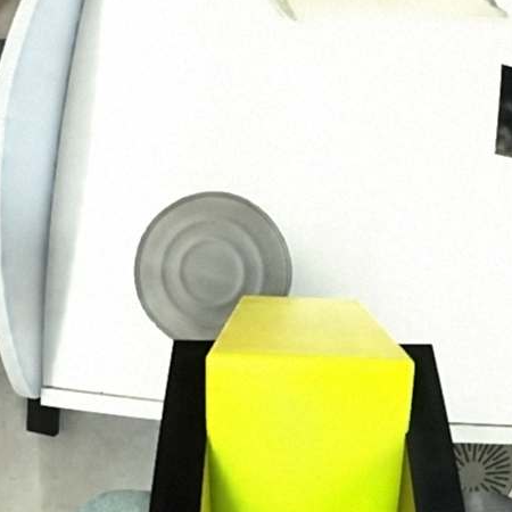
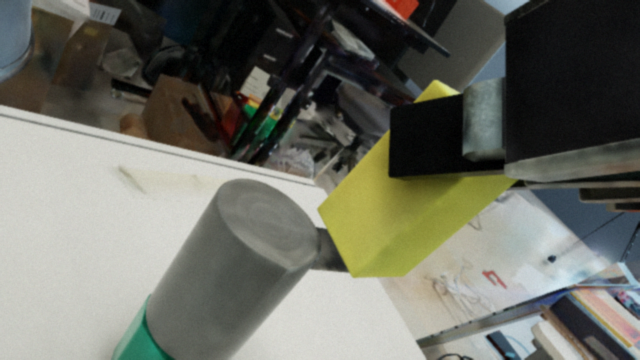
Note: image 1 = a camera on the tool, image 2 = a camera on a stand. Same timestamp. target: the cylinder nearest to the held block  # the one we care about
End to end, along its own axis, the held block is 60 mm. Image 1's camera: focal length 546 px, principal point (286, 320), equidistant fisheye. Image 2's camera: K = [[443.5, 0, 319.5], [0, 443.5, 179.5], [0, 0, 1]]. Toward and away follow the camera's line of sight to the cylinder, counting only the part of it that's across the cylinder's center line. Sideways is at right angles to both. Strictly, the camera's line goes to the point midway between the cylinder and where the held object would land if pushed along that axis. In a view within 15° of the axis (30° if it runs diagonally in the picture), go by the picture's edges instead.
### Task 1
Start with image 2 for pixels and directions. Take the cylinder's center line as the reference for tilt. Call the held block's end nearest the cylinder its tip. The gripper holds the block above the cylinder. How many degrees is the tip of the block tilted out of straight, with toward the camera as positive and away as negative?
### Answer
-3°

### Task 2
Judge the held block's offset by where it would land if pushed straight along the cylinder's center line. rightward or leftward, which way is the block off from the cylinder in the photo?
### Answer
rightward

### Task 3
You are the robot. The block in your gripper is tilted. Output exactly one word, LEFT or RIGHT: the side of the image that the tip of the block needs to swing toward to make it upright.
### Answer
RIGHT

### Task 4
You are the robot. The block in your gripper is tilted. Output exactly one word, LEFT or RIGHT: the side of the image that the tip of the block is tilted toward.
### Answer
LEFT
